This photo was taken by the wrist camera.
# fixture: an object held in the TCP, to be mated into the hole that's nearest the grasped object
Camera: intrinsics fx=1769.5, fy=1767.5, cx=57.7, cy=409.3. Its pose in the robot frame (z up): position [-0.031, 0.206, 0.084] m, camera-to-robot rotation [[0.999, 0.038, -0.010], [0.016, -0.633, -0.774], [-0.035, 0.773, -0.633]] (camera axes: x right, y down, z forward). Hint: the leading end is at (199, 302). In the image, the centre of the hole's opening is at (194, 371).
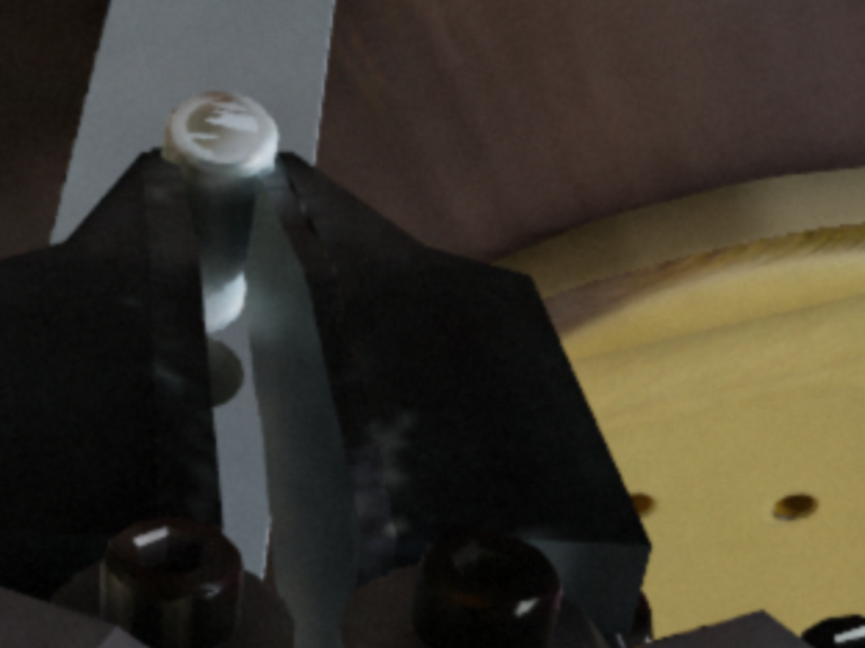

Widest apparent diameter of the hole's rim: 99 px
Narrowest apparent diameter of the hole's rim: 75 px
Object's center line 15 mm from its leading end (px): (216, 170)
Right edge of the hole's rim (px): (244, 377)
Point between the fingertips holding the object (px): (208, 177)
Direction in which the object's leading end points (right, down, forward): [-0.01, 0.58, 0.82]
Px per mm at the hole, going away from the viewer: 8.4

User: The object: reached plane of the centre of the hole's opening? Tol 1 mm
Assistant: No
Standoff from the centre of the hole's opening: 19.7 mm
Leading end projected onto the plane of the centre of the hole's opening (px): (182, 456)

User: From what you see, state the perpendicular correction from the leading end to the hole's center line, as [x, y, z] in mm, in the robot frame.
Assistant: [1.2, 0.0, -9.7]

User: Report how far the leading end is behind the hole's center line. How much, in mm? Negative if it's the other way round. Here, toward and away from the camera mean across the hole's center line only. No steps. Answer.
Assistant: -9.8

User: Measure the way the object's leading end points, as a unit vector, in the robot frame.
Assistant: [0.00, -1.00, -0.07]

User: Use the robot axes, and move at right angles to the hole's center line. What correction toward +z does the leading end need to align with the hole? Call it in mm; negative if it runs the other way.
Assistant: -9.7

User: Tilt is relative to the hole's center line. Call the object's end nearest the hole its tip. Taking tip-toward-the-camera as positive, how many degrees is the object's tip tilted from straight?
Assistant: -4 degrees

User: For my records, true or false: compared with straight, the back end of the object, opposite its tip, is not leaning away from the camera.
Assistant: True
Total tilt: 4°
